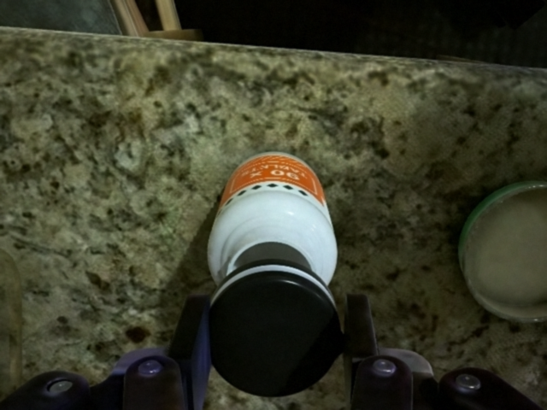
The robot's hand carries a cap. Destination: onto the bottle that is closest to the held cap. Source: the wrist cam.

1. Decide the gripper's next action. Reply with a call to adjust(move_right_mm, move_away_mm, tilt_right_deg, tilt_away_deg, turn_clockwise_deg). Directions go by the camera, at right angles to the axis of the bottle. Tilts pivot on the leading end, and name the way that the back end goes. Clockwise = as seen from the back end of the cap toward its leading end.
adjust(-0.6, -2.3, -1, 0, 0)

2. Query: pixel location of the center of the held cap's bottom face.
[272, 317]

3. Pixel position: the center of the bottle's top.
[271, 280]

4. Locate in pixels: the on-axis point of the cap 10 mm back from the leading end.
[272, 333]

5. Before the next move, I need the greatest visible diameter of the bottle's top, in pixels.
91 px

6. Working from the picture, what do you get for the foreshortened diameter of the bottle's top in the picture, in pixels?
83 px

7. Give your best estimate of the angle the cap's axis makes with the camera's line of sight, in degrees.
27 degrees

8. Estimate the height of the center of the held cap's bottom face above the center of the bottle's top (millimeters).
22.9 mm

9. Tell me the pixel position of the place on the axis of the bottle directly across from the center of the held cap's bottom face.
[270, 311]

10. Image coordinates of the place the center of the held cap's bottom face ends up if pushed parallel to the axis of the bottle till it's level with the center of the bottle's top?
[273, 287]

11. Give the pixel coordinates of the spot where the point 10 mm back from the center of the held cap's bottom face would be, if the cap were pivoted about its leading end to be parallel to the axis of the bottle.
[272, 333]
